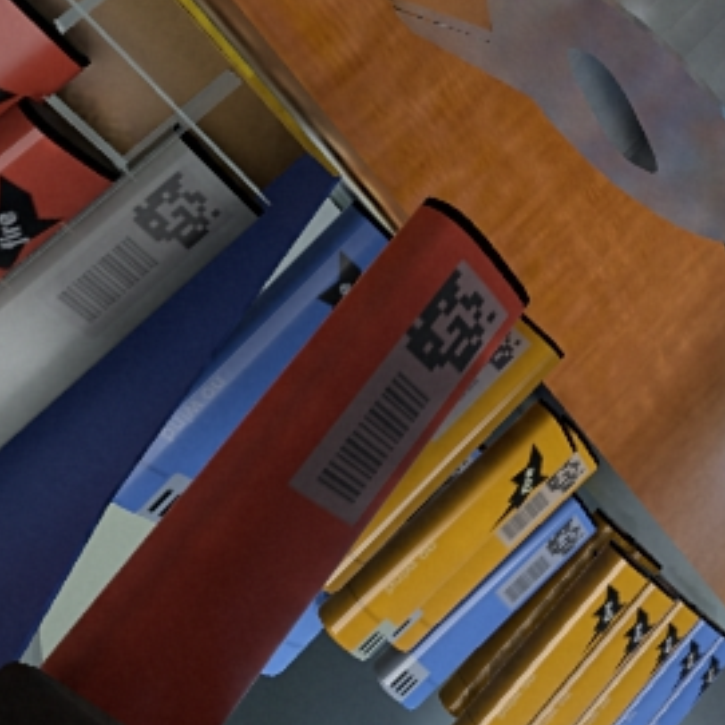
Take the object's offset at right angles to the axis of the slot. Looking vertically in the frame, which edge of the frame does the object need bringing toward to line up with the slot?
The top edge
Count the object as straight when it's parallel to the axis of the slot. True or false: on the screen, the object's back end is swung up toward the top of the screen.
False
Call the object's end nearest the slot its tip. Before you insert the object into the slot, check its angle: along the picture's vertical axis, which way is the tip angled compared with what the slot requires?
Up
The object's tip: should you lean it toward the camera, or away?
toward
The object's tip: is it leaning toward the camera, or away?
away
